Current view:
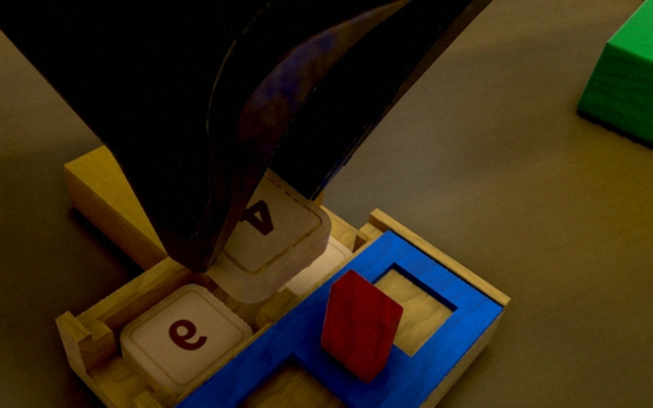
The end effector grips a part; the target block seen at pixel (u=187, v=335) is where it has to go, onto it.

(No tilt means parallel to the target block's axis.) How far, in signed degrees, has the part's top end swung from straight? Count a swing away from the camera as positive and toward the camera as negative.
-4°

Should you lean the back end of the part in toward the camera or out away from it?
away

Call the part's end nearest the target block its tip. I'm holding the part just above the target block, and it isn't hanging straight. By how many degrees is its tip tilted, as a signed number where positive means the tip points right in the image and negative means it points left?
-2°

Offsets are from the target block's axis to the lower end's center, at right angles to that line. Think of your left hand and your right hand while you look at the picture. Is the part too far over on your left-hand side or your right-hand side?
It's too far over on the right-hand side.

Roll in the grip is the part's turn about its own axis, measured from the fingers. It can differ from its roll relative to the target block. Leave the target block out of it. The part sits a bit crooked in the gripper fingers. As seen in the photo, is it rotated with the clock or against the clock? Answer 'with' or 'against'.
against

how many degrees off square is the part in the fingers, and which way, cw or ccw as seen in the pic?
2° ccw
